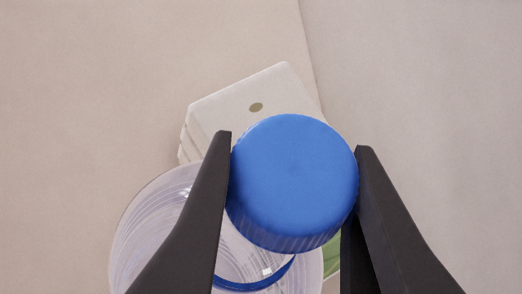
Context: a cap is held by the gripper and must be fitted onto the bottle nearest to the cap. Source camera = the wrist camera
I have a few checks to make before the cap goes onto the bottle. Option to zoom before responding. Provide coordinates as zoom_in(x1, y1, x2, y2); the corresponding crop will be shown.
zoom_in(130, 24, 400, 294)
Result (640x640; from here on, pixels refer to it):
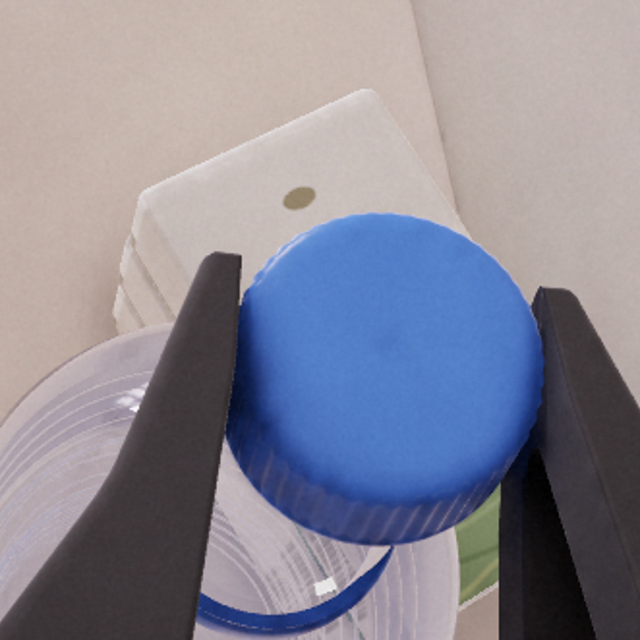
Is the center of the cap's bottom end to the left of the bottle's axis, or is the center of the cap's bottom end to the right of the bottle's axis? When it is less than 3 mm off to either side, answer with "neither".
right
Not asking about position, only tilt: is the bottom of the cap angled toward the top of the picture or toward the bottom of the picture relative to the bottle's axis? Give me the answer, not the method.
down
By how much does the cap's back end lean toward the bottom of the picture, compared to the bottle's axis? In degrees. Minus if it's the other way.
-3
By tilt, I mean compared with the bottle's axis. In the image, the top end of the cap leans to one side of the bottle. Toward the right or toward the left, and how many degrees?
Toward the left, 5°
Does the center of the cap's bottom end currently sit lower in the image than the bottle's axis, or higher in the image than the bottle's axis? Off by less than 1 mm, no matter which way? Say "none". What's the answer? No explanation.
higher
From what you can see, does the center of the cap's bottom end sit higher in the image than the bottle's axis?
yes
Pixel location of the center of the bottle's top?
(288, 465)
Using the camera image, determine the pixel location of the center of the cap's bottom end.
(370, 397)
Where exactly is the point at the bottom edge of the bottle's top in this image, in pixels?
(287, 597)
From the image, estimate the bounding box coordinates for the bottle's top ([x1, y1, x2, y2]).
[159, 344, 412, 595]
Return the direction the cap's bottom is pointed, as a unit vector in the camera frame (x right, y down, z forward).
[-0.12, 0.41, 0.91]
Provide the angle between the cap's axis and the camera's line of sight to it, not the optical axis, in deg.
22 degrees
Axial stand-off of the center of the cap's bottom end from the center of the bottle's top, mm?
6 mm
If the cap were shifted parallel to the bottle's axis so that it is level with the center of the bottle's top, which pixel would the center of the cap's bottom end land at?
(356, 414)
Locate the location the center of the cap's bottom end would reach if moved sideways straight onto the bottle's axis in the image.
(300, 450)
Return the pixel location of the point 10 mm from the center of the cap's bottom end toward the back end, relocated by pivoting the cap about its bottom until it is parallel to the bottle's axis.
(396, 365)
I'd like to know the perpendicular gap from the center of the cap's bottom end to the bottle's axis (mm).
9 mm
